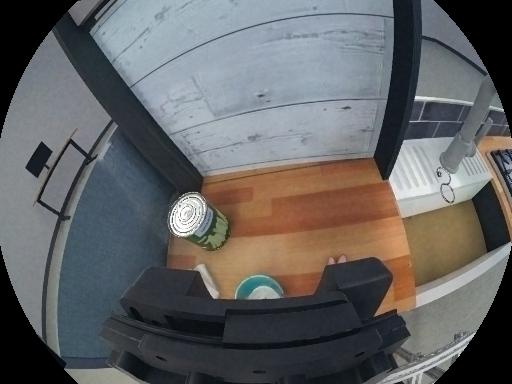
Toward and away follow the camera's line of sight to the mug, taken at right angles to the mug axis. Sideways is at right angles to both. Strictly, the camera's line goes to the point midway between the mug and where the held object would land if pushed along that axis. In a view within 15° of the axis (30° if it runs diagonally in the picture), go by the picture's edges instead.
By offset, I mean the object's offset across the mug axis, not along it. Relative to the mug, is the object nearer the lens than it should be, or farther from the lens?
Nearer
